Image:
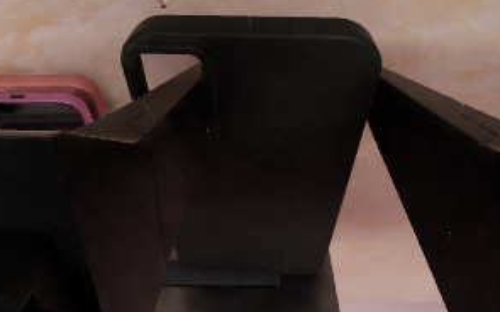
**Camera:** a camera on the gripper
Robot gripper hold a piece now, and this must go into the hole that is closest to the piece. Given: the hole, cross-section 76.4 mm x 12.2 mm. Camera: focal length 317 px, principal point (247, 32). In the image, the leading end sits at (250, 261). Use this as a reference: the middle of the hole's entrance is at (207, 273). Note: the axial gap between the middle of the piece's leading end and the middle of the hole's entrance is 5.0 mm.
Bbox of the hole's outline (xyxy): [133, 259, 279, 287]
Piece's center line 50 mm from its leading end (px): (250, 212)
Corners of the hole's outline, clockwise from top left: (140, 259), (277, 260), (279, 287), (133, 286)
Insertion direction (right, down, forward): [0.03, 0.83, 0.56]
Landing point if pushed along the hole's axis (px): (250, 265)
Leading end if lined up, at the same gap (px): (206, 269)
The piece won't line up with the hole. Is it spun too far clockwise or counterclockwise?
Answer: It's spun 2° too far clockwise.
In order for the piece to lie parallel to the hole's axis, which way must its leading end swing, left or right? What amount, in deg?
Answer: Right, 1 degree
